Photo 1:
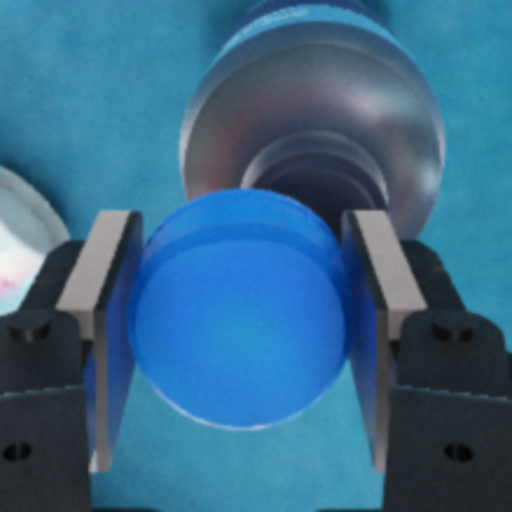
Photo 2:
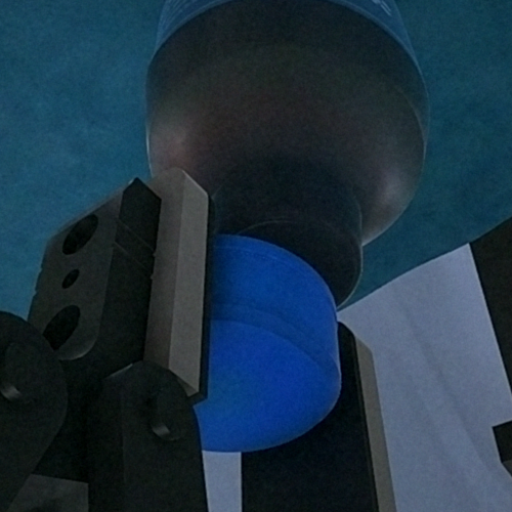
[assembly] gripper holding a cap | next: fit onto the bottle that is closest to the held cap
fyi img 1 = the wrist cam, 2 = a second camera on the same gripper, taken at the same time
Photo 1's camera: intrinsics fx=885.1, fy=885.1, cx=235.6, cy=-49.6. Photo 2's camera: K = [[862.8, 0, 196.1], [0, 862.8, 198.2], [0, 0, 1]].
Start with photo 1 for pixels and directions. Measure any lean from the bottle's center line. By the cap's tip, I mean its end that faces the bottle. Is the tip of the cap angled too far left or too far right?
Too far left
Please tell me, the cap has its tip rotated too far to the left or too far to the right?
Too far to the left.
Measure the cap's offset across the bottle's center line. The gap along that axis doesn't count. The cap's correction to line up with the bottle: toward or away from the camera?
Toward
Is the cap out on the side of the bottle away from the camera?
Yes
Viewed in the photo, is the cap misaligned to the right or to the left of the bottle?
Left
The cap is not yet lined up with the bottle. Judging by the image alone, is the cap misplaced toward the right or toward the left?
Toward the left
